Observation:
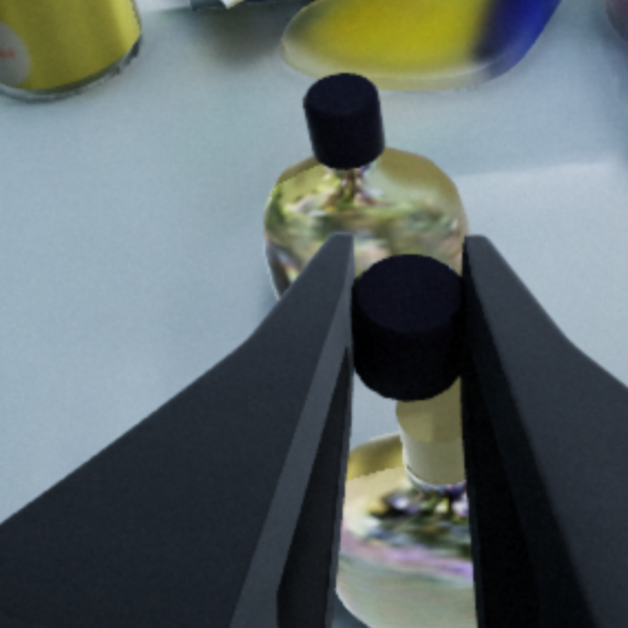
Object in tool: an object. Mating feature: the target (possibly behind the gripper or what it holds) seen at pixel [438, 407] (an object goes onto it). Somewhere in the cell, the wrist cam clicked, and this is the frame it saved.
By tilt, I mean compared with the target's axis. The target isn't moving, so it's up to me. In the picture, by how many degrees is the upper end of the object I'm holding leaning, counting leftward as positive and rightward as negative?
-6°
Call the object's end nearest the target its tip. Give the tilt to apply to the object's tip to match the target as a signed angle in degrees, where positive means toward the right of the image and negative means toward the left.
+6°
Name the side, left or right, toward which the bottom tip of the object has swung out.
left
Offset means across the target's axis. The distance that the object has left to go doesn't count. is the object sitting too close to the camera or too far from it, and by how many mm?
too far from the camera, 6 mm
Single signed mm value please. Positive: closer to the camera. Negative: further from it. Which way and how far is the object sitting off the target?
-6
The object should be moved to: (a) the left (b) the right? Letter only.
b
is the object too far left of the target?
yes
